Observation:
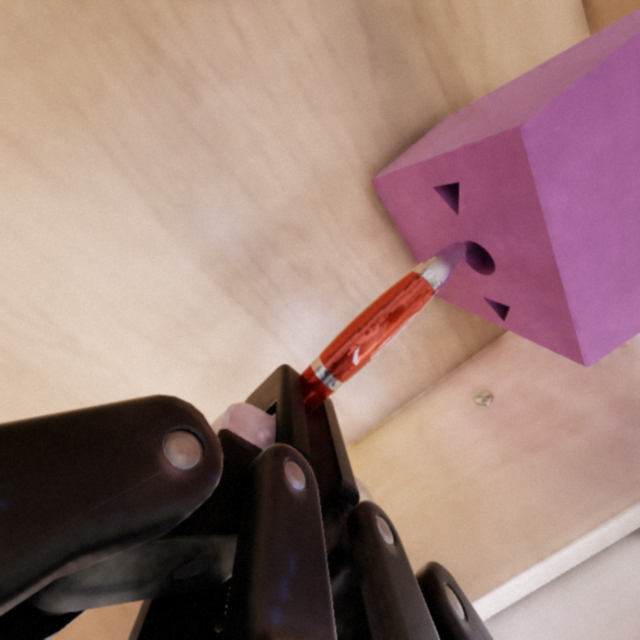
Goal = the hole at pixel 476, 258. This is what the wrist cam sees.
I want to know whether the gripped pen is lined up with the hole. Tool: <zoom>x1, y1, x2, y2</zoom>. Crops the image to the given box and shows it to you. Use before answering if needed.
<zoom>320, 150, 520, 350</zoom>
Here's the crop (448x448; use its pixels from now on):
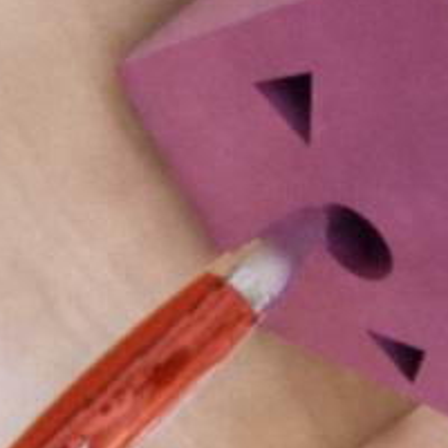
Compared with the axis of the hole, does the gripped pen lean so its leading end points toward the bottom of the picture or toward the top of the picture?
Up
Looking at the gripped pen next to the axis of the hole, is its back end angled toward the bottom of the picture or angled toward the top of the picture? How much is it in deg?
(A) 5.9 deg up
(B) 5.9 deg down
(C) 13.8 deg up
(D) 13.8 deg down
B
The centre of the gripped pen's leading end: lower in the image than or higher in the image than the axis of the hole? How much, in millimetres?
Higher, 6 mm
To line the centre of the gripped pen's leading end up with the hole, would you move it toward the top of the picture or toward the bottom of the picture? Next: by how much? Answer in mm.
Down, 6 mm
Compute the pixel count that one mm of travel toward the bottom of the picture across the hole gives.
7.1
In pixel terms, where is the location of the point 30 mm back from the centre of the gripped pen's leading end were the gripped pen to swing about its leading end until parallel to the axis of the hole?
(132, 357)
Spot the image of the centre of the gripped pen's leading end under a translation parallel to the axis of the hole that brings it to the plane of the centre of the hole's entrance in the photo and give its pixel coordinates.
(349, 190)
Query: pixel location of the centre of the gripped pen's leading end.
(317, 214)
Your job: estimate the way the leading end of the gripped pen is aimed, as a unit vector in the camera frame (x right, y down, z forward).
[0.71, -0.70, -0.12]
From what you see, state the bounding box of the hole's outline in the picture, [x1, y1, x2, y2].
[314, 203, 392, 280]
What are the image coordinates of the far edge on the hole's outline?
(331, 256)
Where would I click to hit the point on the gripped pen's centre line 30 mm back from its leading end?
(147, 375)
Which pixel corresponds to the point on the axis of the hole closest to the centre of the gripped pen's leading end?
(321, 265)
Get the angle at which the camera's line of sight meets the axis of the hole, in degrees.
63.1 deg
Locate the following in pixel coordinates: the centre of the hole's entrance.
(351, 242)
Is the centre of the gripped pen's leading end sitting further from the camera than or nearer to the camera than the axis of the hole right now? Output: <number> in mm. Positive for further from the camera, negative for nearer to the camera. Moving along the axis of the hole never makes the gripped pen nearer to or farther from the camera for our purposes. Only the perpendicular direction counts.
-8
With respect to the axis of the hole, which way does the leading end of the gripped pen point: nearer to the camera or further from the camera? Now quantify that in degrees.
Nearer, 2.7 deg
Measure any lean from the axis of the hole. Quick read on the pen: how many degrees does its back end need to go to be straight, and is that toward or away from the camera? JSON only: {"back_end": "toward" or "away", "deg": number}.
{"back_end": "toward", "deg": 2.7}
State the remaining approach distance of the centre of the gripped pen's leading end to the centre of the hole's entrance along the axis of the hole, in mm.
5 mm
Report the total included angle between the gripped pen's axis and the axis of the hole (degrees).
6.5 deg
